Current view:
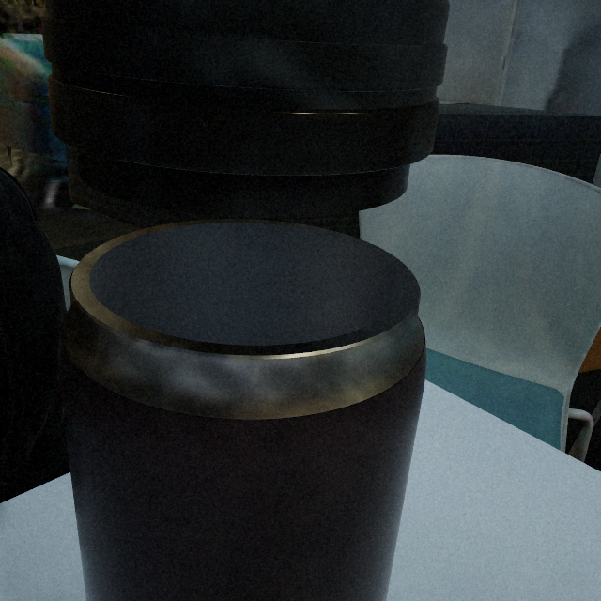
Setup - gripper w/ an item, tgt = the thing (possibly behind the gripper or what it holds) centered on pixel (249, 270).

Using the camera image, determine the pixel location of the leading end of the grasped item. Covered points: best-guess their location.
(247, 169)

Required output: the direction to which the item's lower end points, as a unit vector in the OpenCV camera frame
[-0.06, 0.91, 0.42]

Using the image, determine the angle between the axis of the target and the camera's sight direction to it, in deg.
67.6 degrees

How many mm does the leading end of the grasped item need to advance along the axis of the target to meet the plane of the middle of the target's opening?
22.5 mm

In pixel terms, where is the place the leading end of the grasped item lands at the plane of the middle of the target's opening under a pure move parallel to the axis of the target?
(244, 265)

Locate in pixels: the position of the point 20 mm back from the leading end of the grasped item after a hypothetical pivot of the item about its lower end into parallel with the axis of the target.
(250, 72)

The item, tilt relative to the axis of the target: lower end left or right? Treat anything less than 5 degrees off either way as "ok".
ok

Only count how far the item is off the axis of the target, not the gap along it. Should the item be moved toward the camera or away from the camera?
toward the camera

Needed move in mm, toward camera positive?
2.7 mm
